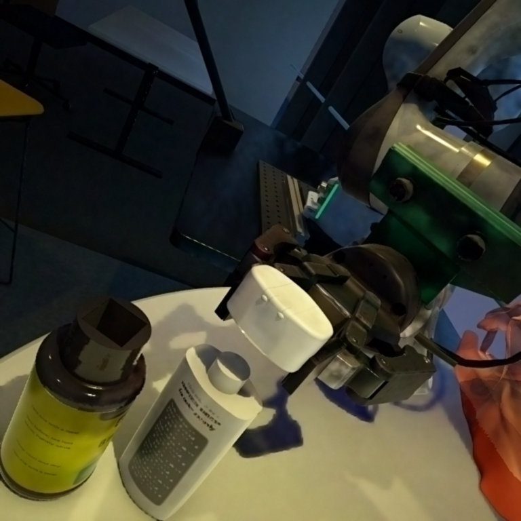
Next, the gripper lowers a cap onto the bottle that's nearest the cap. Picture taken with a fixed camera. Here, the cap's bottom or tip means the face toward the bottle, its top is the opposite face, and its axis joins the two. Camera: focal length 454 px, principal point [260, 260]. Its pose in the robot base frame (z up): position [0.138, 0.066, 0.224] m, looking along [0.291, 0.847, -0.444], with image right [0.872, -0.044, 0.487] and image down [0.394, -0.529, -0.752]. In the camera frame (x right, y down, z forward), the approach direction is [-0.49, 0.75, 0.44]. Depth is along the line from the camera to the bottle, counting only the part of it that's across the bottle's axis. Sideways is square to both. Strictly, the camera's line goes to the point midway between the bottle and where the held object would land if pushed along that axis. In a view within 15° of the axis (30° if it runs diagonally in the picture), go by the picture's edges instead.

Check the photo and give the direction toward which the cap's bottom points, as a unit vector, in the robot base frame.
[-0.07, -0.04, -1.00]

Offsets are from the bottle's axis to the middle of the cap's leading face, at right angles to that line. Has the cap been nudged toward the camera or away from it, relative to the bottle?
Away from it

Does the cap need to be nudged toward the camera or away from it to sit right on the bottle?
Toward it

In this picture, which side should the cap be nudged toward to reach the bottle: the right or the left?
It should be nudged toward the left.

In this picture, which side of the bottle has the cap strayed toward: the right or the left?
It has strayed toward the right.

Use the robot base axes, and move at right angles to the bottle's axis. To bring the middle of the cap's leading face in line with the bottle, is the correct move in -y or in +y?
-y

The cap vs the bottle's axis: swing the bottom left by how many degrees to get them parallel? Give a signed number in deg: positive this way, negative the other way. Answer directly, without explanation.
-2

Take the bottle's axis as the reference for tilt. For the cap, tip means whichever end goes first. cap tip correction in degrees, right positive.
2

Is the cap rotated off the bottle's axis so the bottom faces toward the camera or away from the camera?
Toward

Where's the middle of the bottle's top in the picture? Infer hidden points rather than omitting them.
[234, 365]

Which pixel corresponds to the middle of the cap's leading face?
[265, 333]

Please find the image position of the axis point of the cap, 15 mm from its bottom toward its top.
[283, 310]

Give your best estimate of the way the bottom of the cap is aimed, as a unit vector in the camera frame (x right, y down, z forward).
[-0.54, 0.74, 0.39]

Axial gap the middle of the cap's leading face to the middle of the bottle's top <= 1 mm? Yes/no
No

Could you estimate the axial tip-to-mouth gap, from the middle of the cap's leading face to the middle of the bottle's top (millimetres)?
21.6

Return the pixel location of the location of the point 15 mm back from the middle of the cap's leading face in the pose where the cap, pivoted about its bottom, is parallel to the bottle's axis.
[281, 310]

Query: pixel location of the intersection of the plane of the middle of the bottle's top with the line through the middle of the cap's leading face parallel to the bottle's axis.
[243, 363]
